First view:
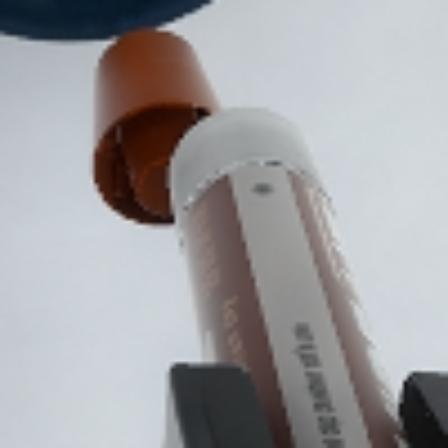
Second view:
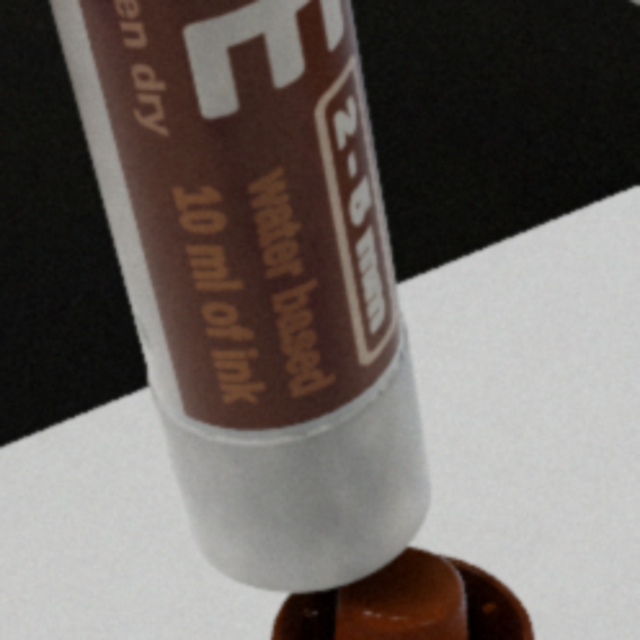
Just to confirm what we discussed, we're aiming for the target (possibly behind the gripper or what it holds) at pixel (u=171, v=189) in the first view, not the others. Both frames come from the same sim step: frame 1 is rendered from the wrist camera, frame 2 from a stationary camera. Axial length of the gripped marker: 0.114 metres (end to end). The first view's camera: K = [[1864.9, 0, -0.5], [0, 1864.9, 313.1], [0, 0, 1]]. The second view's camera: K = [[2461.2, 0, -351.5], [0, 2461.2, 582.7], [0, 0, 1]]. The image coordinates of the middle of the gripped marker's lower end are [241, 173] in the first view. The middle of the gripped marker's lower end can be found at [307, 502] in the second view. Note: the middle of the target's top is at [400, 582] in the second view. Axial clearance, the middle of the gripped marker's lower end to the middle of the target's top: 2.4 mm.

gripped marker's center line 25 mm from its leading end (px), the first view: [266, 267]
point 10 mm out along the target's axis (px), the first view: [180, 235]
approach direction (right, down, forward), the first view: [-0.04, -0.59, 0.80]
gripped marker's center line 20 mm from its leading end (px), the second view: [266, 309]
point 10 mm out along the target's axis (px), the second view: [400, 480]
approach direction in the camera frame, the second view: [0.21, 0.71, 0.67]
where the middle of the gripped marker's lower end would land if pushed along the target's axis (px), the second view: [308, 526]
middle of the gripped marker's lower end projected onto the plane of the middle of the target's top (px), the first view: [239, 163]
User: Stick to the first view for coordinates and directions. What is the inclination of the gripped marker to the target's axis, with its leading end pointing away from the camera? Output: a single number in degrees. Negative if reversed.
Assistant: +8
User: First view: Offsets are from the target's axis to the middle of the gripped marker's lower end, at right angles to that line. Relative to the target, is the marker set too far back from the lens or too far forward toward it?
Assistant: Too far forward toward the lens, 1.5 mm.
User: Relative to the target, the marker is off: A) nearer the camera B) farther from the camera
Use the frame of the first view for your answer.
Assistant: A
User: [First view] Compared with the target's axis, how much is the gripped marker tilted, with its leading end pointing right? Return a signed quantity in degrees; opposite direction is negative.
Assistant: 0
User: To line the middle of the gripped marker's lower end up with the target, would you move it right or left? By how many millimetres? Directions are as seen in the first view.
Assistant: 8.8 mm left
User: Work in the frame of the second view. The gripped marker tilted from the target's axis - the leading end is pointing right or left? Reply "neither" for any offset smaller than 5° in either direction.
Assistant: right
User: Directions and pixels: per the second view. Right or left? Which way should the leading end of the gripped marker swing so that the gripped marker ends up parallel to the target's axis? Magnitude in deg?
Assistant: 6° left
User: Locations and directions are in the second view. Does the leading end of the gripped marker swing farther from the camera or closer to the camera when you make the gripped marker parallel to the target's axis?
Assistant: closer
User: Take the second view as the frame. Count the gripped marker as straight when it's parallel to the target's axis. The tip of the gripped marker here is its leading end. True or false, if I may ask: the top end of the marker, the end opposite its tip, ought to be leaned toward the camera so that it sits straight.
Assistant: False
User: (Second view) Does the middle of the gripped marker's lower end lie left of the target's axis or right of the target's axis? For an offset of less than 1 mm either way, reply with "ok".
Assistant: left
